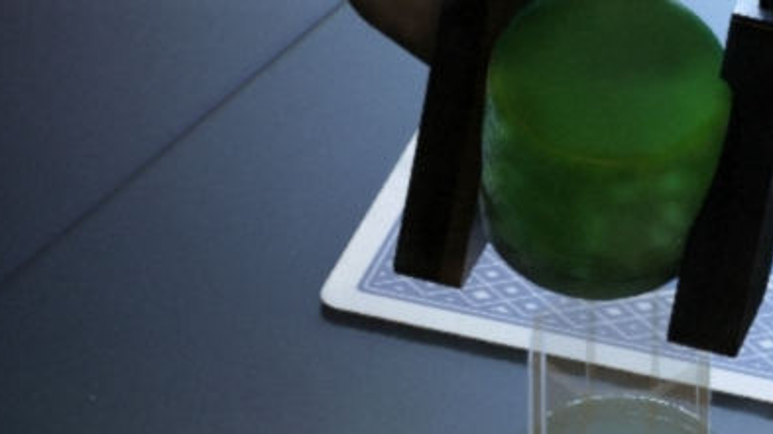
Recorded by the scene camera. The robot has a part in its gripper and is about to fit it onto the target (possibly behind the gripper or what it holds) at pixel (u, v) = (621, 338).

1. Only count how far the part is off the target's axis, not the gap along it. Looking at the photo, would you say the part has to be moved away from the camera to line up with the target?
No

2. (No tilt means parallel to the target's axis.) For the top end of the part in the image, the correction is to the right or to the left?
left

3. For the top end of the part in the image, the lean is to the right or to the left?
right

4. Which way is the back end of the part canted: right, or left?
It's canted right.

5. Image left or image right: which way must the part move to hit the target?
Image right

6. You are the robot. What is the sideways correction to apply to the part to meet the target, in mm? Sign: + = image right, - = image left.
+2.6 mm

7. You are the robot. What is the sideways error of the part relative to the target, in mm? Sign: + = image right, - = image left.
-2.6 mm

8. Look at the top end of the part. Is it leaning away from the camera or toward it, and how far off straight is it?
Toward the camera, 15 degrees

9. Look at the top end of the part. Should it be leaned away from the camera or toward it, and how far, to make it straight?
Away from the camera, 15 degrees
